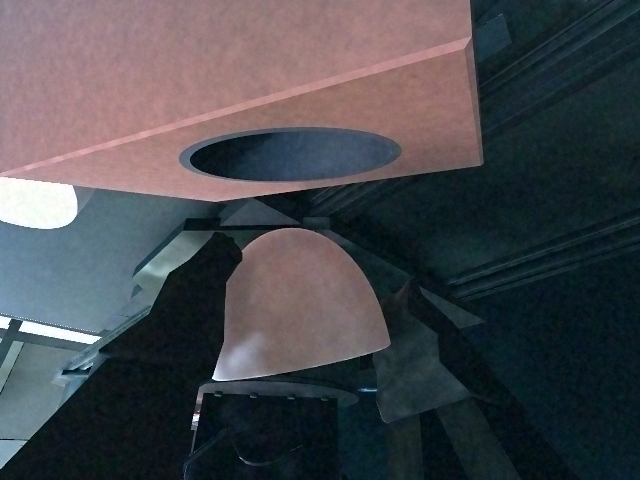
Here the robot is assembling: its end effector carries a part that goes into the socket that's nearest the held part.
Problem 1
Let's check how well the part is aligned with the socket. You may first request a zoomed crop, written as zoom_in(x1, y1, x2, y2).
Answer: zoom_in(130, 80, 470, 420)
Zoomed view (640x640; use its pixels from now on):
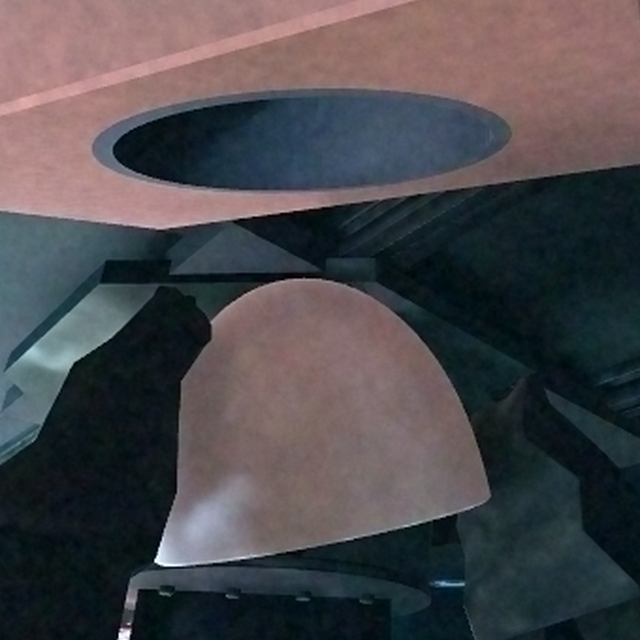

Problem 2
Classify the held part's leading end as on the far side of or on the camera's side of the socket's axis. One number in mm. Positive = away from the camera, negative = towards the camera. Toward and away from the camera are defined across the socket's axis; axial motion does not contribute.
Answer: 11.1

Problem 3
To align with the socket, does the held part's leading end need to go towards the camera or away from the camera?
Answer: towards

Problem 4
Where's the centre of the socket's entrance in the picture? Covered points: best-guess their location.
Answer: (306, 156)

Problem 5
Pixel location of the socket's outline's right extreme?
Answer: (485, 150)

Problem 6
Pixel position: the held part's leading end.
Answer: (287, 284)

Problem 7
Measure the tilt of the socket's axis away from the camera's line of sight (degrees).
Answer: 77

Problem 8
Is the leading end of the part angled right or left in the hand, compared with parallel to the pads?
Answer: left

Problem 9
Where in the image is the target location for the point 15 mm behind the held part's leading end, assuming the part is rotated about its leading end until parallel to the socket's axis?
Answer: (293, 405)

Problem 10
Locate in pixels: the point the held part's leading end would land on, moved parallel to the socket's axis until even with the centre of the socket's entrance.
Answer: (281, 178)

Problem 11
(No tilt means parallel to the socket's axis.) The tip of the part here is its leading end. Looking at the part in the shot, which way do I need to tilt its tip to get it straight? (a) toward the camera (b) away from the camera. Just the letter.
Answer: a

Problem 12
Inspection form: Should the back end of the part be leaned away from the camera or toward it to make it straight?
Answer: The back end should be leaned 14° away from the camera.

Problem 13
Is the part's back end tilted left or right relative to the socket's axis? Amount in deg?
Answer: 6° right
